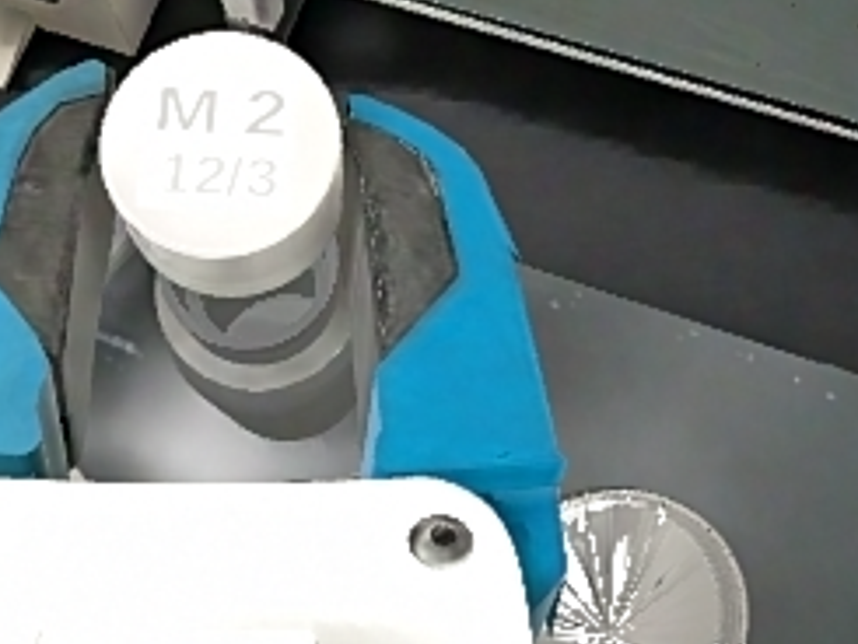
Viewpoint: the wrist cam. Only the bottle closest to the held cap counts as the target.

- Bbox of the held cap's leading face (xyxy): [123, 85, 344, 297]
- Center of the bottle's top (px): [246, 259]
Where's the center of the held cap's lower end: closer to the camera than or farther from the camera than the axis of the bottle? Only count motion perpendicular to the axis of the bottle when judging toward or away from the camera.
Farther
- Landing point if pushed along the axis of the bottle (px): [238, 202]
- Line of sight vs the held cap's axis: 18 degrees
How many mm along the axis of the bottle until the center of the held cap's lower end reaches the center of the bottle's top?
Unclear when looking along the axis: roughly 3 to 25 mm. A look from the side would settle it.
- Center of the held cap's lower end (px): [233, 188]
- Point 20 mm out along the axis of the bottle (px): [236, 233]
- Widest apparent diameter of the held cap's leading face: 222 px
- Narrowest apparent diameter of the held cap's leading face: 209 px
